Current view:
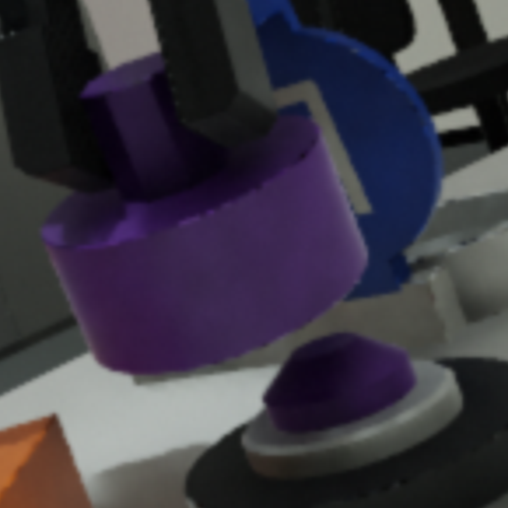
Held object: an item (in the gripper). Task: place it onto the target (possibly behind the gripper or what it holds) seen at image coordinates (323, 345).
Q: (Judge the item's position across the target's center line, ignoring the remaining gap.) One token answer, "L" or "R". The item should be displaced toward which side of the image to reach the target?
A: R

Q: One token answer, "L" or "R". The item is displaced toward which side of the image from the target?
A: L

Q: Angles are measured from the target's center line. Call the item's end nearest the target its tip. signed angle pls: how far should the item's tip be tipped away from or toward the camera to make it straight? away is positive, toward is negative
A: -9°

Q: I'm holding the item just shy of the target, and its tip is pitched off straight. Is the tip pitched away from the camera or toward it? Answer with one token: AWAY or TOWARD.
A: AWAY

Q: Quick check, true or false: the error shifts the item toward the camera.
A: True

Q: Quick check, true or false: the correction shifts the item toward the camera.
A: False
